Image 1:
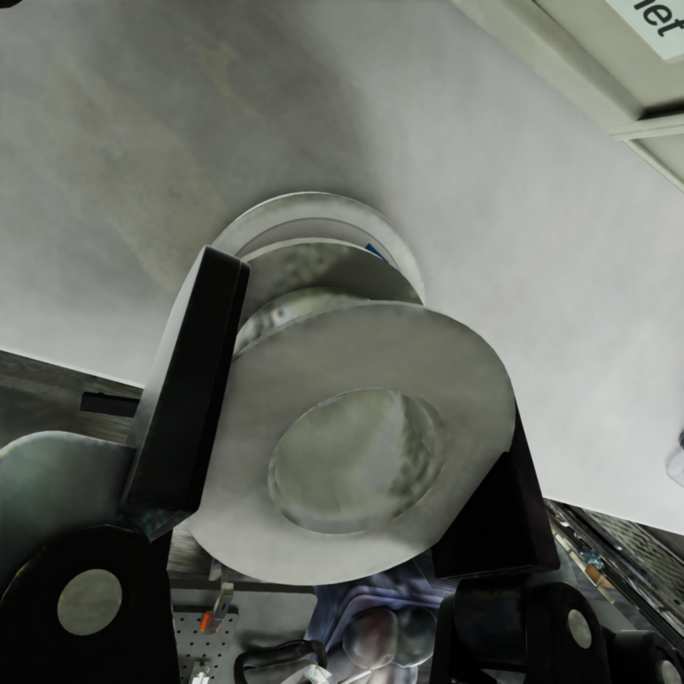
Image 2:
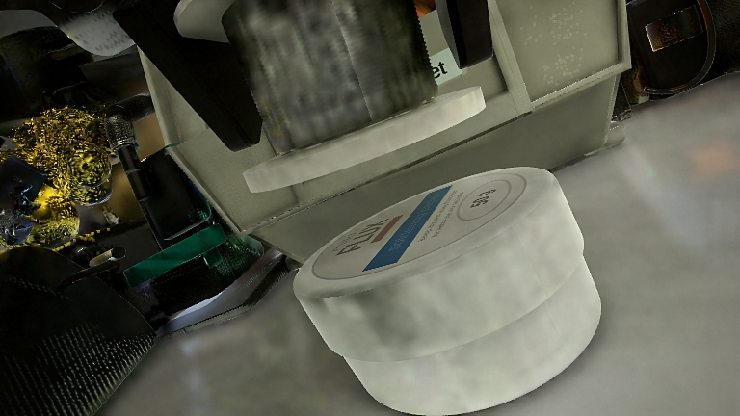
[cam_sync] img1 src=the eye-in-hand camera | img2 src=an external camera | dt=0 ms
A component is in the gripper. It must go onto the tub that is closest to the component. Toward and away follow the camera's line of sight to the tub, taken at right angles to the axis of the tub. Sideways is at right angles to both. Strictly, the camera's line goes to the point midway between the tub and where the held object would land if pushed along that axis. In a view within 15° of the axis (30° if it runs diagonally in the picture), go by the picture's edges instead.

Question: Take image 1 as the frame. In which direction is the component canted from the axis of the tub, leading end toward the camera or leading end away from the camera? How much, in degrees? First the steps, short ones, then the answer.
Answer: Leading end at [312, 358]
30 mm back along its center line: [355, 441]
If it were straight, that would be at [346, 426]
The difference has a component of 18.1 px away from the camera
At about 5.32 px/mm, that's 18.1 / 5.32 = 3.4 mm
Its rear end leans asin(3.4 / 30) = 7° that way, so its leading end points toward the camera
So: Toward, 7°
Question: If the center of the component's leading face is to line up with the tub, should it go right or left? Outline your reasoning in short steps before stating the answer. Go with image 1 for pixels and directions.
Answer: Leading end at [312, 358], tub at [314, 322]
Gap along the axis ≈ 20.5 mm
Pushed straight on, it lands at [298, 331]
Its miss has a component of 18.0 px left
Scale that way ≈ 3.78 px/mm
Offset = 18.0 / 3.78 = 4.8 mm
So: Right
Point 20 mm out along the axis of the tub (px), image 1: [330, 347]
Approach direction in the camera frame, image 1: [-0.24, -0.32, 0.92]
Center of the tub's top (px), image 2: [413, 218]
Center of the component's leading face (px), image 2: [364, 146]
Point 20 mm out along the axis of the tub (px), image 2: [379, 141]
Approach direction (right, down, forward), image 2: [0.41, 0.90, 0.15]
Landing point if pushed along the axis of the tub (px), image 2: [401, 227]
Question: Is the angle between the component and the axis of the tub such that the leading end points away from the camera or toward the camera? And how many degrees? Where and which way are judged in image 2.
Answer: Away, 5°
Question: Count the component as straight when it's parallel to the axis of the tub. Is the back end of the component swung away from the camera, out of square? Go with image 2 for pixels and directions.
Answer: No
